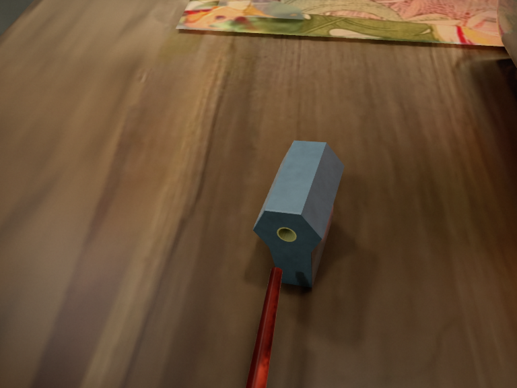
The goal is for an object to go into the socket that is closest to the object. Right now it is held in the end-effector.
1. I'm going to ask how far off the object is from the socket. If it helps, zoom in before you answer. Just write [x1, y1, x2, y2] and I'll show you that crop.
[180, 210, 330, 360]
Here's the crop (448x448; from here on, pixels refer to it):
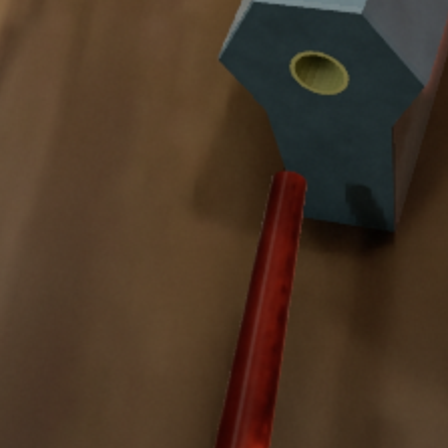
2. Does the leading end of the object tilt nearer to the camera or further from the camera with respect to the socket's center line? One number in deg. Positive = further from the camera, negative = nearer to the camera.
-1
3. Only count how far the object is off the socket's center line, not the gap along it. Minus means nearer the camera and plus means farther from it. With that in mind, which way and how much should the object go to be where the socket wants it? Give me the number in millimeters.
-3.6 mm
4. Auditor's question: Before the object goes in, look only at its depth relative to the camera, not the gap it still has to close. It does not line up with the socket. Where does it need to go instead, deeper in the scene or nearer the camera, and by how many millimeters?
Nearer the camera, 3.6 mm
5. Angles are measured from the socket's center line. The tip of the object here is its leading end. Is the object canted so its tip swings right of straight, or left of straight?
Left
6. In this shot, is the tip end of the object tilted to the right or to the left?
It's tilted to the left.
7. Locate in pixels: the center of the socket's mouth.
[319, 73]
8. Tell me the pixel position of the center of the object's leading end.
[290, 174]
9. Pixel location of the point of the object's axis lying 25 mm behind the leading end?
[244, 417]
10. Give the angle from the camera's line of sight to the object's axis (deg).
56°
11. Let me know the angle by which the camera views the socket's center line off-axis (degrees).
51°
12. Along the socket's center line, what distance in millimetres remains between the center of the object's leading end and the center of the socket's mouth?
9.9 mm
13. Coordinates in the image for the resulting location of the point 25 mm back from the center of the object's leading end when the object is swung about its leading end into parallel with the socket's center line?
[208, 404]
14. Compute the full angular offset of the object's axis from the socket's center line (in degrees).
8°
